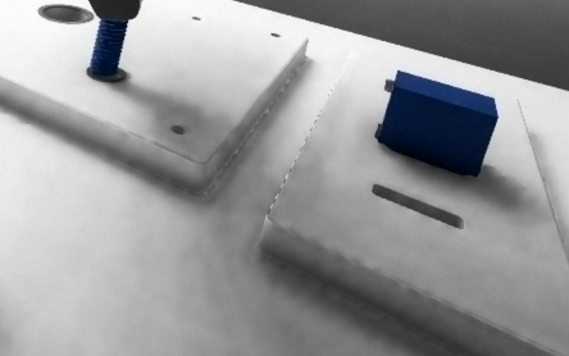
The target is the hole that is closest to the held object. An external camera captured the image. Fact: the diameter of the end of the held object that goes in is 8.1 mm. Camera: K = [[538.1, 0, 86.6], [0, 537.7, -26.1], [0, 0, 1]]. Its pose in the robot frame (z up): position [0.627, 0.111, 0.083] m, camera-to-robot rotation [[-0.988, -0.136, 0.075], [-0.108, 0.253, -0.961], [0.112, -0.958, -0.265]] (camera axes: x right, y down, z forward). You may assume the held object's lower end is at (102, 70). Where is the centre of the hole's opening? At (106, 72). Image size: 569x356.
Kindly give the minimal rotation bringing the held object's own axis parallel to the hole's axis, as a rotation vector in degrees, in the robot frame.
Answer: [-1, 5, 0]
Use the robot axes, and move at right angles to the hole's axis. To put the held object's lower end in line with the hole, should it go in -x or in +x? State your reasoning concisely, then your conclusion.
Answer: Move right ≈ 1.0 mm, along [-1.00, -0.02, 0.00]
Move away from the camera ≈ 0.7 mm, along [0.02, -1.00, 0.00]
x: 1.0 × -1.0 + 0.7 × 0.02 = -1.0 mm
Final answer: -x
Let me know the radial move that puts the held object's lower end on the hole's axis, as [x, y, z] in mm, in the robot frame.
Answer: [-1.0, -0.7, 0.0]
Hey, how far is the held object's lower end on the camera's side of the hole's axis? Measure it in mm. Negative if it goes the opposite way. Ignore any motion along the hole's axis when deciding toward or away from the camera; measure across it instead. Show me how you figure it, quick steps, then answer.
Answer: Lower end at (102, 70), hole at (106, 72)
Gap along the axis ≈ 0.9 mm
Pushed straight in, it lands at (102, 73)
Its miss has a component of 1.1 px towards the camera
Scale that way ≈ 1.5 px/mm
Offset = 1.1 / 1.5 = 0.7 mm
Final answer: +0.7
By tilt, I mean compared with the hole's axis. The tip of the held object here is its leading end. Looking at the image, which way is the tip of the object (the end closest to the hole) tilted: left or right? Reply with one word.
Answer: left
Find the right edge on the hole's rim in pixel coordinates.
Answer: (121, 75)
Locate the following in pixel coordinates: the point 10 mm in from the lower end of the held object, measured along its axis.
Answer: (110, 38)
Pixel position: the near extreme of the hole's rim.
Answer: (105, 79)
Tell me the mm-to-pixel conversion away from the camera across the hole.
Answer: 1.5
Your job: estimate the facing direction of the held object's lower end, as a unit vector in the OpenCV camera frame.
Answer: [-0.20, 0.95, 0.25]
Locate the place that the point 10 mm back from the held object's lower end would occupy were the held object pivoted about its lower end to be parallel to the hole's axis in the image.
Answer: (107, 38)
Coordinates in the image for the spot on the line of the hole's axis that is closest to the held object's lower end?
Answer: (106, 70)
